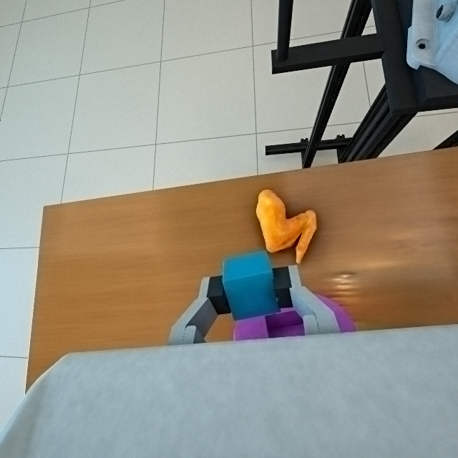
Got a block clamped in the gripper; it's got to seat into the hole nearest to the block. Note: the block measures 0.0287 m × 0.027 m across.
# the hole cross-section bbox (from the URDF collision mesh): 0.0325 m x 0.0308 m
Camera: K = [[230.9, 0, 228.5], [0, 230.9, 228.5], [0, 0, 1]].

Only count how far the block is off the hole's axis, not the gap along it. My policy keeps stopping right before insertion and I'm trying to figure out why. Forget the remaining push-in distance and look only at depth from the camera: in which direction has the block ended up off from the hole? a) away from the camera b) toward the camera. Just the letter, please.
b
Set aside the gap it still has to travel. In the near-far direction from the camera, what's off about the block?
It's too near the camera.
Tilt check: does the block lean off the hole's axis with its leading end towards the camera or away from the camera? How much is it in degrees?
1 degree towards
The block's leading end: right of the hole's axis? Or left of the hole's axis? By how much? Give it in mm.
19 mm left
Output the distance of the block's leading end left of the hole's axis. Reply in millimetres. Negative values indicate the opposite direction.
19
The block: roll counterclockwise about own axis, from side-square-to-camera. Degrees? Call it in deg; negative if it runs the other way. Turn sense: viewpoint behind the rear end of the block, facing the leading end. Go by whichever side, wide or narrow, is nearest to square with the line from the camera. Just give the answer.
-4
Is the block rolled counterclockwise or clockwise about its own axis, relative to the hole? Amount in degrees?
1 degree counterclockwise
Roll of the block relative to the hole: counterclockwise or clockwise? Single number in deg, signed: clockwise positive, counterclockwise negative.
-1
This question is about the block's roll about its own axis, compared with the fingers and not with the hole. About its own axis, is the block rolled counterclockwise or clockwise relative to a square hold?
counterclockwise
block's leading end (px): (255, 302)
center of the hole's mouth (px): (290, 327)
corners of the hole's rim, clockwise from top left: (264, 315), (307, 308), (322, 341), (269, 350)
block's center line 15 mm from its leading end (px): (250, 283)
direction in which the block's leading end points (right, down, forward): [0.24, 0.91, 0.32]
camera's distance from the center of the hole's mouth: 17.7 cm
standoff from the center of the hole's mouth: 27 mm
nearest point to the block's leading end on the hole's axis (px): (283, 295)
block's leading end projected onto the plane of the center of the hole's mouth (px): (263, 334)
